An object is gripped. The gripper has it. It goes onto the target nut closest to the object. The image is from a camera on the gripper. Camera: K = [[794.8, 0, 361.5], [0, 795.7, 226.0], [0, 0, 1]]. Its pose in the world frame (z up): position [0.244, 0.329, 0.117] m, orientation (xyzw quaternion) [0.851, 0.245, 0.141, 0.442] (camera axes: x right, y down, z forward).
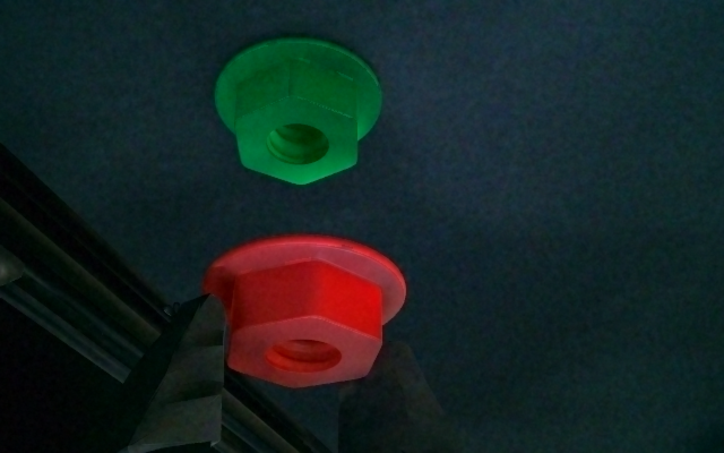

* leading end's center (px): (305, 288)
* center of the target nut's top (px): (296, 145)
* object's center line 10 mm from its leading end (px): (303, 341)
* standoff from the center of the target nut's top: 0.034 m
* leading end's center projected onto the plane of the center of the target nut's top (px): (308, 135)
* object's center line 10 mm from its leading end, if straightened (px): (304, 341)

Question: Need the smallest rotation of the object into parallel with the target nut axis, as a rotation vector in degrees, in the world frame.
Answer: [0, 0, 0]

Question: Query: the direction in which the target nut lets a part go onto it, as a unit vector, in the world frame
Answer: [0.00, 0.00, -1.00]

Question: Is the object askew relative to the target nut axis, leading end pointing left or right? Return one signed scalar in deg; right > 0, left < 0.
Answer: 0

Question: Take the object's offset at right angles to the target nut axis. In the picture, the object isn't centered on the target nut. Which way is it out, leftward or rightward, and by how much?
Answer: Rightward, 2 mm

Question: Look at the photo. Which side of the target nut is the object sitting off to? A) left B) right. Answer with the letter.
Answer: B

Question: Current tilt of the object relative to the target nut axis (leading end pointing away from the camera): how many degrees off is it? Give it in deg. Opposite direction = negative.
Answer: 0

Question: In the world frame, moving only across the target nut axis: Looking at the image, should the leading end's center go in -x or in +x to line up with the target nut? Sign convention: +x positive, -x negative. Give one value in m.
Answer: -0.001

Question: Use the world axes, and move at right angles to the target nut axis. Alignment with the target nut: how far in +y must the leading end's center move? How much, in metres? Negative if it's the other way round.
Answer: -0.004
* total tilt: 0°
